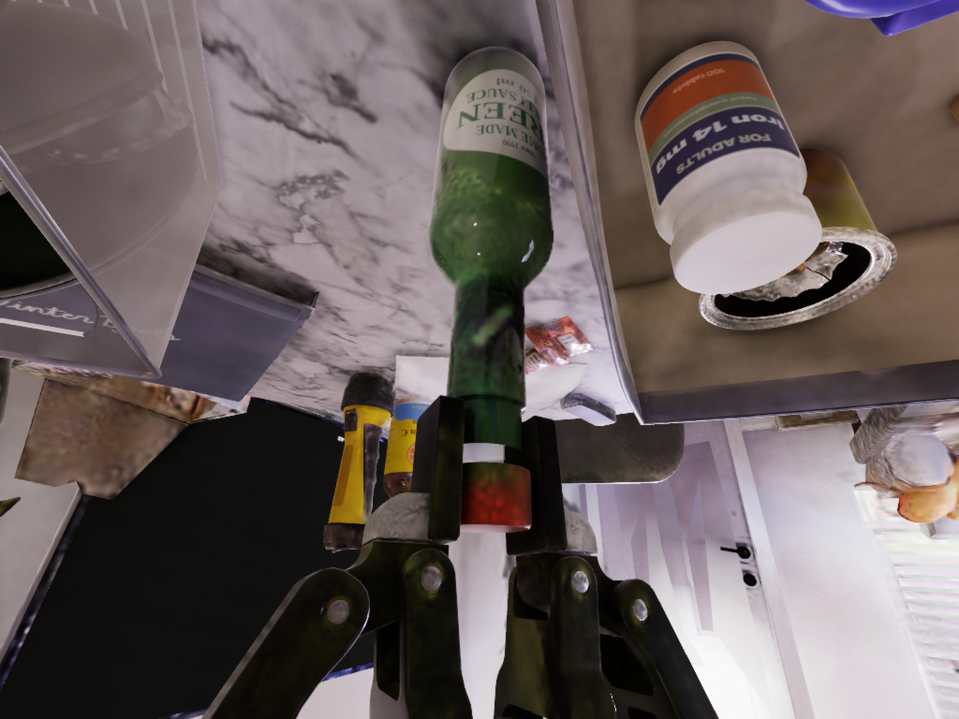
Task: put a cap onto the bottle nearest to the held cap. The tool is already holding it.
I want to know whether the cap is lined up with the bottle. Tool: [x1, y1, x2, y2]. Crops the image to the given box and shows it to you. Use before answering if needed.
[420, 400, 570, 550]
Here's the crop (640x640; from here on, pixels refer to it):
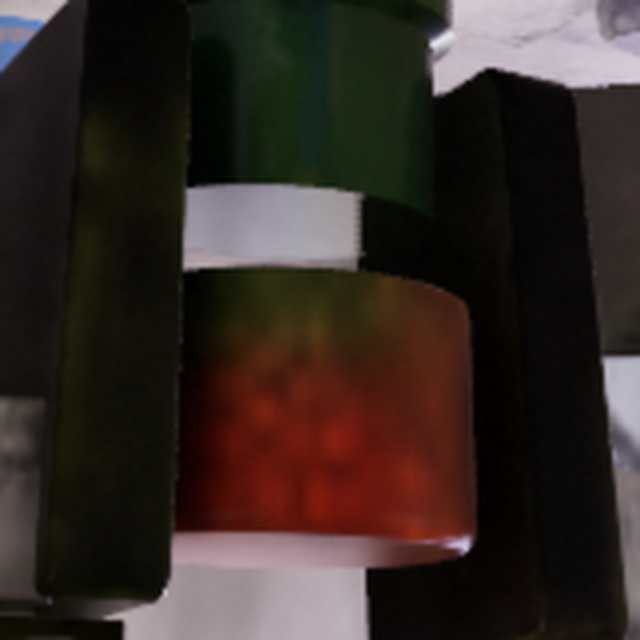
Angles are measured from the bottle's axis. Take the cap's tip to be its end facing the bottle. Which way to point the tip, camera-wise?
Toward the camera.
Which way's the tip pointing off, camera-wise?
Away from the camera.
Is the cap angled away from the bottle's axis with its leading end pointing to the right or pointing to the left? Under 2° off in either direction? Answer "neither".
neither
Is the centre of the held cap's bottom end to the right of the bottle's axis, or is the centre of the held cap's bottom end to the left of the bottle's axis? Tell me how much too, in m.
0.0004 m right
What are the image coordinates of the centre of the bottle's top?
x=274, y=226
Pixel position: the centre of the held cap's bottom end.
x=279, y=308
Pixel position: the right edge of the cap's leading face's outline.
x=469, y=312
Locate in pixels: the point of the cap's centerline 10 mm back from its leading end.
x=276, y=464
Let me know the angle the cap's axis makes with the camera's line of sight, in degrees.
78
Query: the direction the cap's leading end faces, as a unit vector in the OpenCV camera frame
[0.02, -0.88, 0.47]
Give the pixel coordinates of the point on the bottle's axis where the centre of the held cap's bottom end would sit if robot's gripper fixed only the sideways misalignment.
x=272, y=312
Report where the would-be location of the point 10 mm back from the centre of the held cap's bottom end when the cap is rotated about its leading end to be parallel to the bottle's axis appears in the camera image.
x=274, y=465
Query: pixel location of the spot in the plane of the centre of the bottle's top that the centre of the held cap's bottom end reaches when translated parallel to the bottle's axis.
x=281, y=221
